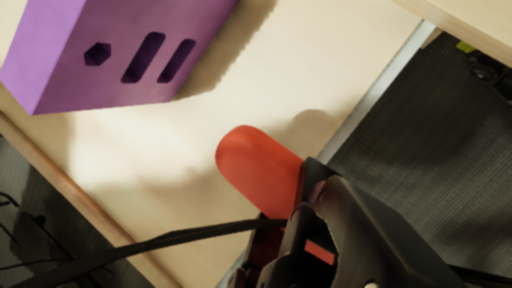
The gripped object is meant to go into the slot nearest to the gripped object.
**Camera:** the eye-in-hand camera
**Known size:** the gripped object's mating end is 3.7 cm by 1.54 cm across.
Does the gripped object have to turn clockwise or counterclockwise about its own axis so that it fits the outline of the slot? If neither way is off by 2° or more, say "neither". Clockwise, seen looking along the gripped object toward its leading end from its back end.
clockwise
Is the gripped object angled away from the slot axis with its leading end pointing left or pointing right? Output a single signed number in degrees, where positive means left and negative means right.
7
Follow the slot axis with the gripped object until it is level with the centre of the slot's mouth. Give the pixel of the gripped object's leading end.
(143, 58)
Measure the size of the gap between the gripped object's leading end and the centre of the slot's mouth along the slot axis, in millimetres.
69.5 mm
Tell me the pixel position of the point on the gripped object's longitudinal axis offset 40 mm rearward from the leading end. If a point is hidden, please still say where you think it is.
(279, 185)
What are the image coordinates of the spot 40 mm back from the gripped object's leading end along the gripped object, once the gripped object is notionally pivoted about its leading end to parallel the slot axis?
(273, 192)
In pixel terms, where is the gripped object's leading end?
(223, 140)
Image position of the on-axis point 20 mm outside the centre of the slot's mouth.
(165, 81)
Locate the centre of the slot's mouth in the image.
(143, 58)
